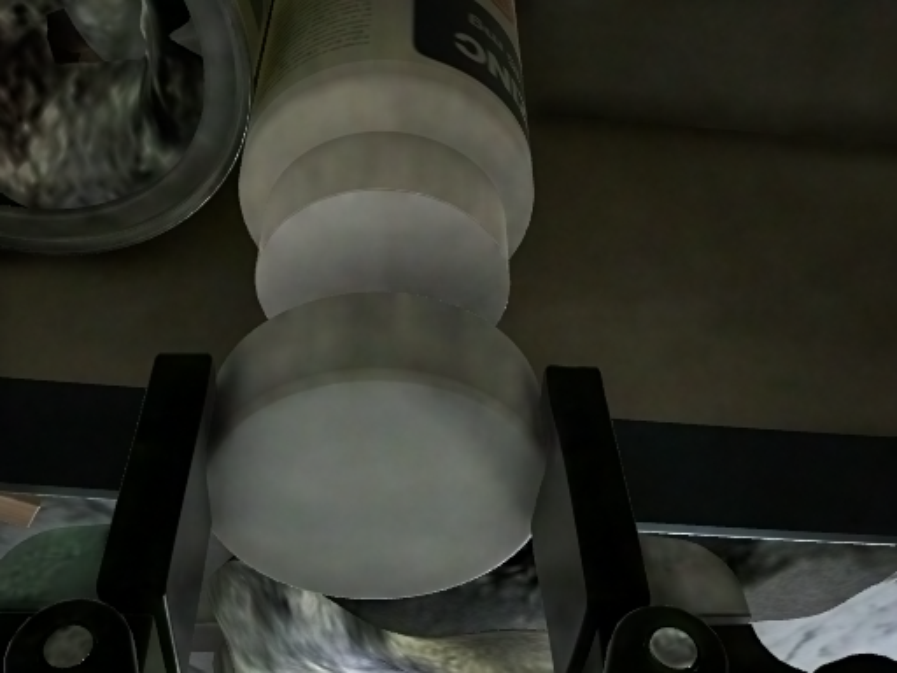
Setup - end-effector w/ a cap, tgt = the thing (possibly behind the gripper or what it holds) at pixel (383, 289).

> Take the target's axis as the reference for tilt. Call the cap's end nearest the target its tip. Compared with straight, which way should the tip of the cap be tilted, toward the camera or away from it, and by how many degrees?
Toward the camera, 5°
